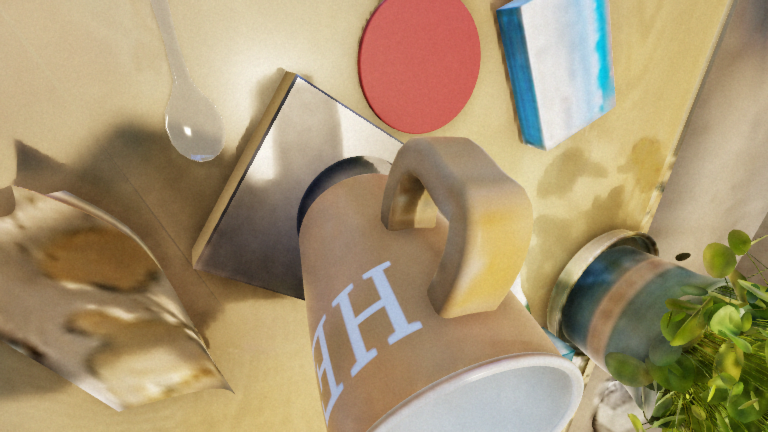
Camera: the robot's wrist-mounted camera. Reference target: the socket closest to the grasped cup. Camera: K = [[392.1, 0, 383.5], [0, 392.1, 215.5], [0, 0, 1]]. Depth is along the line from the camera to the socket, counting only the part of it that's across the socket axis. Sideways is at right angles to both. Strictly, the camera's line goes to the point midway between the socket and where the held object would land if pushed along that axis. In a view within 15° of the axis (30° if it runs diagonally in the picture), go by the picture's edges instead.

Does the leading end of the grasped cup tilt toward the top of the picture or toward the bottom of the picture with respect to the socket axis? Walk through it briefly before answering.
Leading end at x=363, y=229
50 mm back along its center line: x=392, y=288
If it were straight, that would be at x=403, y=269
The difference has a component of 21.6 px toward the bottom of the picture
At about 2.08 px/mm, that's 21.6 / 2.08 = 10.4 mm
Its rear end leans asin(10.4 / 50) = 12° that way, so its leading end points toward the top of the picture
Final answer: Up
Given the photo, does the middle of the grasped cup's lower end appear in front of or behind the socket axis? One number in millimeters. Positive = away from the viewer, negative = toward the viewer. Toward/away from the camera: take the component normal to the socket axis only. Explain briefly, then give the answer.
Leading end at x=363, y=229, socket at x=358, y=216
Gap along the axis ≈ 17.9 mm
Pushed straight in, it lands at x=352, y=217
Its miss has a component of 3.7 px toward the viewer
Scale that way ≈ 1.37 px/mm
Offset = 3.7 / 1.37 = 2.7 mm
Final answer: -2.7
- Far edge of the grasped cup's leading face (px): x=396, y=260
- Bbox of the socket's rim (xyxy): [296, 155, 412, 272]
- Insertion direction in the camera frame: [-0.43, -0.36, 0.83]
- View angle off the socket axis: 31 degrees
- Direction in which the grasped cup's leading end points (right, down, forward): [-0.32, -0.55, 0.77]
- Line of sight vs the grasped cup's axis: 40 degrees
